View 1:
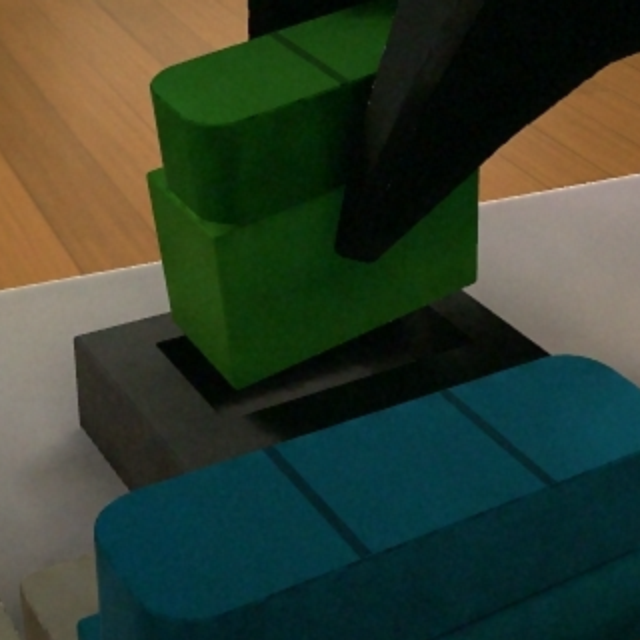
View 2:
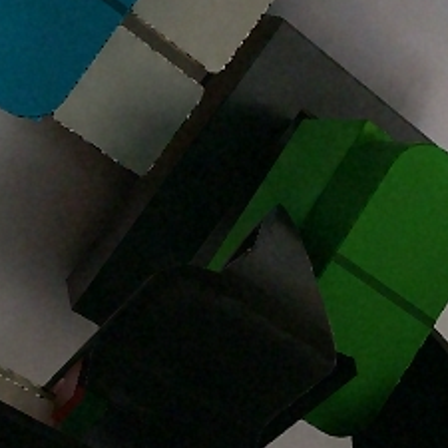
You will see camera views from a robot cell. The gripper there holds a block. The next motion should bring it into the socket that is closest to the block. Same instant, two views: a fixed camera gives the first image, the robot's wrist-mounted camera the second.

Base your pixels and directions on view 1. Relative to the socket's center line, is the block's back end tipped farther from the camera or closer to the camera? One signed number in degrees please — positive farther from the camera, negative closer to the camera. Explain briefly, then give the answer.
If it were straight, the block would be seen about 60° from end-on
It's seen about 53° from end-on
Its back end leans 60 - 53 = 7° closer to the camera, so its leading end points farther from the camera
=> -7
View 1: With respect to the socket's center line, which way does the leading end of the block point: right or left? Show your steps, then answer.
Leading end at (326, 300)
50 mm back along its center line: (310, 95)
If it were straight, that would be at (339, 82)
The difference has a component of 28.1 px left
At about 5.12 px/mm, that's 28.1 / 5.12 = 5.5 mm
Its back end leans asin(5.5 / 50) = 6° that way, so its leading end points right
=> right
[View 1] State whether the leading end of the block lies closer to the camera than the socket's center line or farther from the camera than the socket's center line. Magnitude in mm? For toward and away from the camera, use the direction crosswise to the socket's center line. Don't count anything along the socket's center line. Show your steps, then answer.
View 1: leading end at (326, 300), socket at (317, 342)
View 2: leading end at (283, 249), socket at (277, 240)
Let g be the gap along the axis, d the offset away from view 1's camera, and s the offset to the right in view 1
s ≈ 1.4 mm
In view 1 it looks 9.3 mm out along the axis: 0.85 g + 0.53 d = 9.3
In view 2 it looks 2.7 mm out along the axis: 0.4 g + 0.84 d - 0.36 s = 2.7
Solving: g = 12.2 mm, d = -2.0 mm
=> closer, 2.0 mm
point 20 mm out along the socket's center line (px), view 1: (322, 265)
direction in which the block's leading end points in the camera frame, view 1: [0.05, 0.76, 0.64]
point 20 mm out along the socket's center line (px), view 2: (299, 263)
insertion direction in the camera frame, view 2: [-0.28, -0.29, 0.92]
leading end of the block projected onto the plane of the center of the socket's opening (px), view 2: (270, 235)
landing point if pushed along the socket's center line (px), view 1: (323, 347)
